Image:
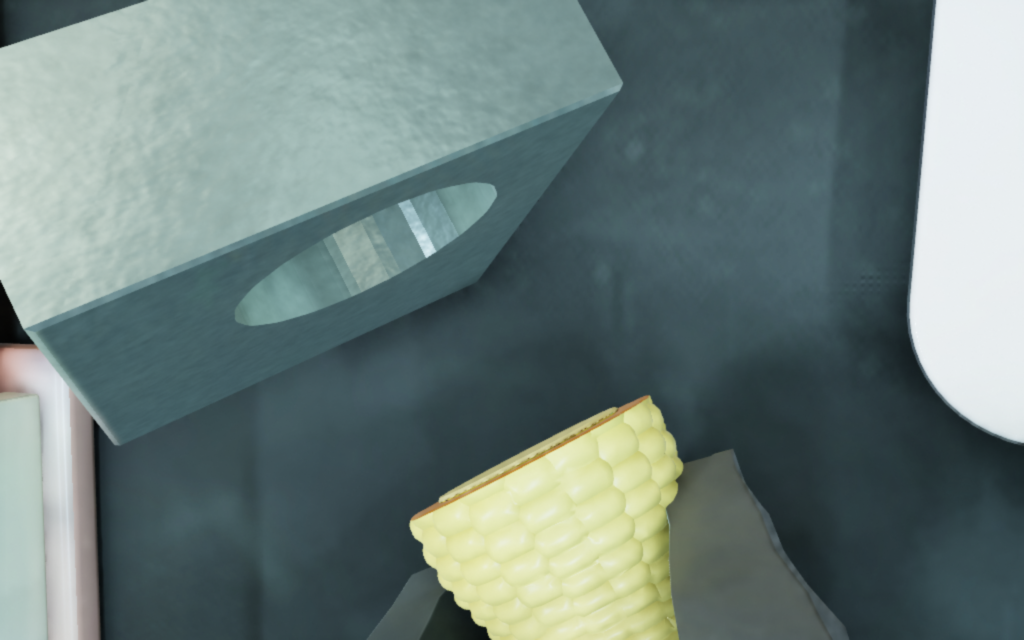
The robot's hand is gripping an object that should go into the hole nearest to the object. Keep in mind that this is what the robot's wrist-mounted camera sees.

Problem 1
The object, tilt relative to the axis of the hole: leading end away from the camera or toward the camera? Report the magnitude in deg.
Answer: Toward, 1.4°
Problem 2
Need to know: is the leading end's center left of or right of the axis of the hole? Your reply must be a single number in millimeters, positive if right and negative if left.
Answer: 7.1
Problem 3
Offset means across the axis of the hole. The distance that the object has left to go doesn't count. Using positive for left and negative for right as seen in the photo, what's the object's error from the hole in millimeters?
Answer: -7.1 mm
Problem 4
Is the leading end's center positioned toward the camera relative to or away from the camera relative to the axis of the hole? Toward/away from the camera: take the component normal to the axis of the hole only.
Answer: Away
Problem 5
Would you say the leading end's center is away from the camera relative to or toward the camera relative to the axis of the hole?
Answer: Away
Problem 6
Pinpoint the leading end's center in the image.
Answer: x=526, y=452
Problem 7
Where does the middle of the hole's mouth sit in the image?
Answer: x=369, y=257
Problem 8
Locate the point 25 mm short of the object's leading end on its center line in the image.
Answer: x=609, y=613
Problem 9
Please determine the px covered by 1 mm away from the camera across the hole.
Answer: 1.6
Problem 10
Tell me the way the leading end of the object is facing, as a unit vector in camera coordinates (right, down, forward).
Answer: [-0.46, -0.88, 0.09]
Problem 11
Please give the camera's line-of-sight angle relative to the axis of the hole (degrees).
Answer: 77.2°
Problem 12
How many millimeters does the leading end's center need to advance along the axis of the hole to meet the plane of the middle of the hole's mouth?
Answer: 34.6 mm
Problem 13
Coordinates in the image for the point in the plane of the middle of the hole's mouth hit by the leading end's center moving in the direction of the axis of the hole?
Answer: x=415, y=237
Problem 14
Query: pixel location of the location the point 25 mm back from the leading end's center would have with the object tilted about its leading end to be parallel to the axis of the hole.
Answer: x=610, y=614
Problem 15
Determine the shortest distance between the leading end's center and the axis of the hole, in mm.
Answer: 7.5 mm
